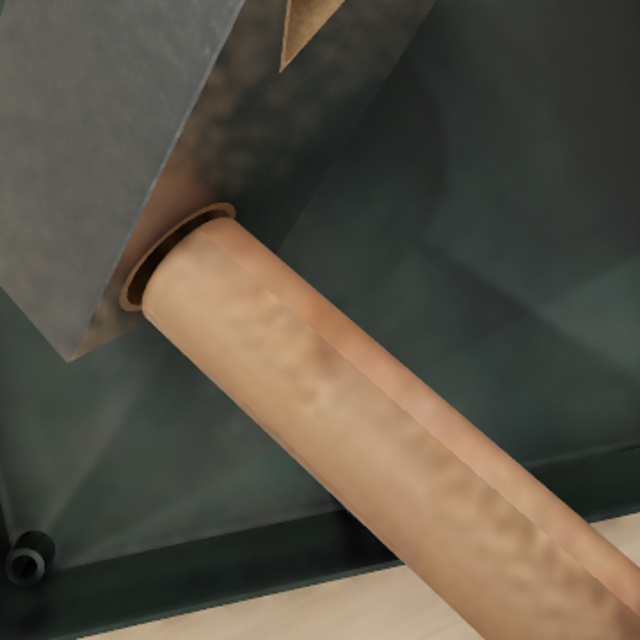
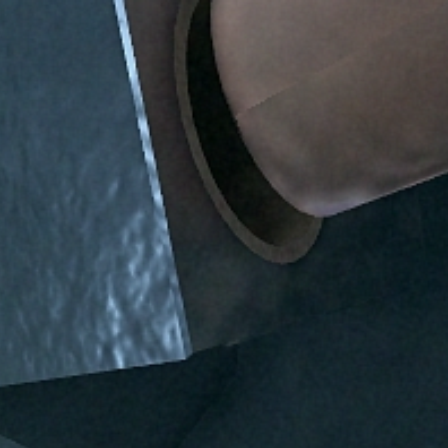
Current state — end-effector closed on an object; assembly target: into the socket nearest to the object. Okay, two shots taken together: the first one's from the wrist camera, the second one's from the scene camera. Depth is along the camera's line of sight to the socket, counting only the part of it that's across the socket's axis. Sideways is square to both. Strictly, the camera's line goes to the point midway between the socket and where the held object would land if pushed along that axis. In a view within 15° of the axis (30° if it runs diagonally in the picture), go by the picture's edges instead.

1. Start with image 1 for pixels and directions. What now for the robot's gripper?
Tilt the object's tail end 3.9 degrees left and 3.2 degrees away from the camera, pivoting on its leading end. Shift the object 2.0 mm away from the camera. Then slide it straight in.
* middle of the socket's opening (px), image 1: (180,257)
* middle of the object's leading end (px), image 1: (188,266)
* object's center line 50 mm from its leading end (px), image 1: (359,419)
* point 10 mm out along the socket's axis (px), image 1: (209,288)
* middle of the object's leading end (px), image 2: (282,94)
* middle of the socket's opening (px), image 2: (262,120)
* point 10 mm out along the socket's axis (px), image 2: (345,86)
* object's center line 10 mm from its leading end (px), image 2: (370,47)
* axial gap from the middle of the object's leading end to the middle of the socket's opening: 3.5 mm
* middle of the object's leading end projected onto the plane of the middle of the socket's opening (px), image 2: (254,105)
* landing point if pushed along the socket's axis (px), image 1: (178,255)
